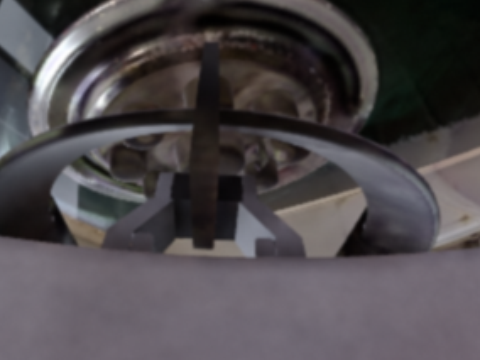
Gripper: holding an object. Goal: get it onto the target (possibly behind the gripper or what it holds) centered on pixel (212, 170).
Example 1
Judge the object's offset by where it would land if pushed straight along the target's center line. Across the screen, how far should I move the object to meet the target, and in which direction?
5.2 mm to the right
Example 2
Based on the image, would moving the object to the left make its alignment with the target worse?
Yes
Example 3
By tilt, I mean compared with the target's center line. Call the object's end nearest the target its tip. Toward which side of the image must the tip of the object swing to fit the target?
Left
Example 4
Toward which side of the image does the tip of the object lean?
Right
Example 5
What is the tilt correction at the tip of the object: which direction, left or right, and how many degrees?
Left, 8°
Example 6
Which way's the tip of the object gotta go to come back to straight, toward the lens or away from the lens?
Toward
